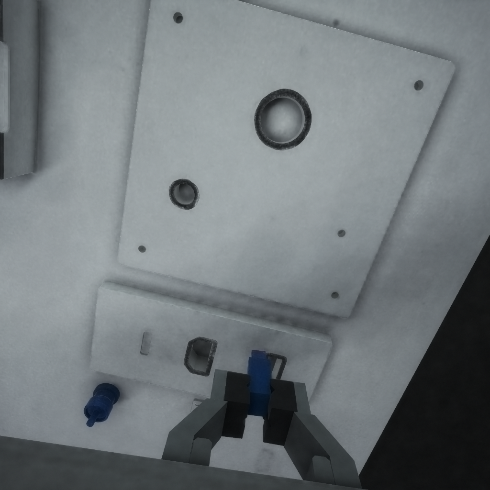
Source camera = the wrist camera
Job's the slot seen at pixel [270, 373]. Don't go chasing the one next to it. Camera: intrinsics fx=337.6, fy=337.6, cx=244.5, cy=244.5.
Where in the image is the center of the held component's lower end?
(256, 368)

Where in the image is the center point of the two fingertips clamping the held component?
(256, 385)

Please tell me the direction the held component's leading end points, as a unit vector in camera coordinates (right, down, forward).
[0.01, -0.18, 0.98]

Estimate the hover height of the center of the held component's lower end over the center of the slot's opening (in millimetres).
12.0

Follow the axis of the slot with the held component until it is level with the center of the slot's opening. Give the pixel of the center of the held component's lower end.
(256, 351)

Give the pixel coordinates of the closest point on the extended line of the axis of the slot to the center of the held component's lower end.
(271, 390)

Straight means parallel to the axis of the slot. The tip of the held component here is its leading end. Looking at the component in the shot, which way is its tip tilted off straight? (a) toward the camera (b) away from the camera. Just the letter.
b

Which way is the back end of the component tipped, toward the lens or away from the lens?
Toward the lens

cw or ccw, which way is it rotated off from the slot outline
ccw

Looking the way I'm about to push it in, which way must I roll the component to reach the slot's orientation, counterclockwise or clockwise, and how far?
Clockwise, 7°.

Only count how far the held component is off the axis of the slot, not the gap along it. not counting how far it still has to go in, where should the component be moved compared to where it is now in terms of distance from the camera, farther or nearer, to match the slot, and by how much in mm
farther, 13.4 mm

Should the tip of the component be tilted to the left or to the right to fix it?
The tip should be tilted to the right.

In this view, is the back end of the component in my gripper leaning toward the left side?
No

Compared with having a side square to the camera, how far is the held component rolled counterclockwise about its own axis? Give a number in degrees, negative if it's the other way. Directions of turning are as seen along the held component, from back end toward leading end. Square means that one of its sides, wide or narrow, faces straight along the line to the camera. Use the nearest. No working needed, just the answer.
-10

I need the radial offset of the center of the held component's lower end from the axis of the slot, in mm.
15.0
